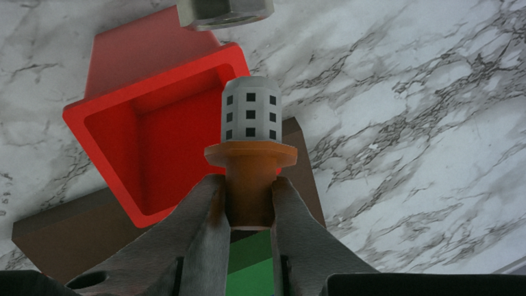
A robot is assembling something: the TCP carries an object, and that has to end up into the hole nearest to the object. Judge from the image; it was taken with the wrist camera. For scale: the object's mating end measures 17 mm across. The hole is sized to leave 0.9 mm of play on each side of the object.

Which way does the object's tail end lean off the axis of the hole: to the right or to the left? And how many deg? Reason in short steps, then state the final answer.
Leading end at [252, 84]
30 mm back along its center line: [251, 185]
If it were straight, that would be at [269, 183]
The difference has a component of 18.1 px to the left
At about 3.44 px/mm, that's 18.1 / 3.44 = 5.3 mm
Its tail end leans asin(5.3 / 30) = 10° that way, so its leading end points to the right
Answer: Left, 10 degrees

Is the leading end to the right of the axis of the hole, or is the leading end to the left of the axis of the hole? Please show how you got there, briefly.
Leading end at [252, 84], hole at [228, 23]
Gap along the axis ≈ 18.7 mm
Pushed straight in, it lands at [241, 20]
Its miss has a component of 12.9 px to the right
Scale that way ≈ 3.44 px/mm
Offset = 12.9 / 3.44 = 3.8 mm
Answer: Right

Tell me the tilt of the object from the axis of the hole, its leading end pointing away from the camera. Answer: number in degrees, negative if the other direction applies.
+22
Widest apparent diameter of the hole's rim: 65 px
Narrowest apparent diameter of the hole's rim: 7 px
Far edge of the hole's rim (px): [229, 26]
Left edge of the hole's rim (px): [196, 28]
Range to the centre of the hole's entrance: 15.6 cm
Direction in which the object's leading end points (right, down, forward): [0.01, -0.97, 0.25]
